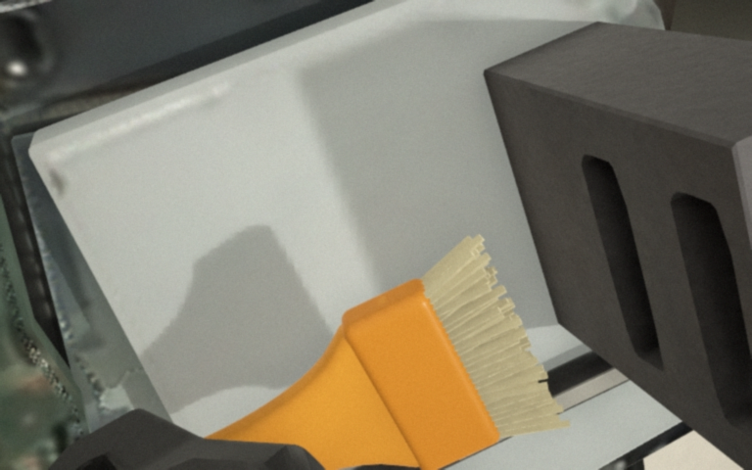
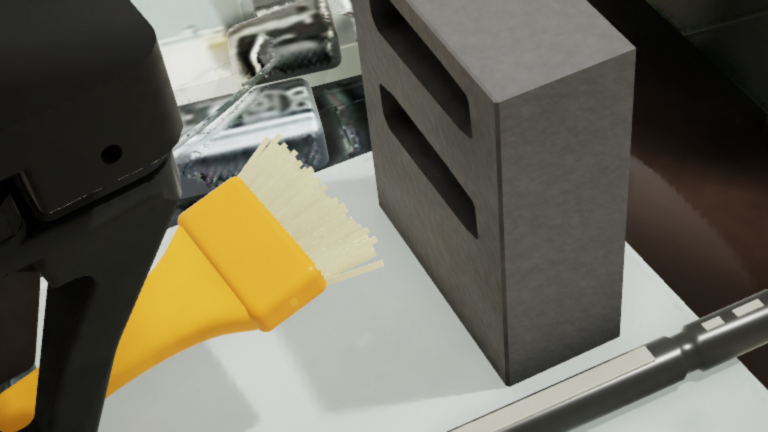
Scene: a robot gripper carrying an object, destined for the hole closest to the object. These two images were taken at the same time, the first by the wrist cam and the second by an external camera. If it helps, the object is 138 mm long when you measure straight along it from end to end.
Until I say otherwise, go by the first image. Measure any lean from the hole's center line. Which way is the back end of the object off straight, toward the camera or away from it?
Away from the camera, by 15°.
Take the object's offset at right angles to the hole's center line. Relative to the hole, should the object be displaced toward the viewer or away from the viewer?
Away from the viewer
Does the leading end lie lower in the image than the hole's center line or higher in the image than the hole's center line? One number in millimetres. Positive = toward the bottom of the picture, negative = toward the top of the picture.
2.4
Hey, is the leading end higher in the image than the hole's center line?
no
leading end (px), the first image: (527, 329)
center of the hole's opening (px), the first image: (624, 266)
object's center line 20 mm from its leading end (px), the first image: (415, 381)
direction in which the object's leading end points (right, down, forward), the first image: [0.90, -0.43, -0.10]
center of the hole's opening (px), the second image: (426, 158)
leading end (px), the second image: (331, 191)
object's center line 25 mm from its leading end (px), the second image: (221, 271)
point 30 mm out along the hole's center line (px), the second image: (282, 216)
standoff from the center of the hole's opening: 20.2 mm
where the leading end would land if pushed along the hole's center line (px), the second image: (428, 152)
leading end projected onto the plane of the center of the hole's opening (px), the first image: (634, 277)
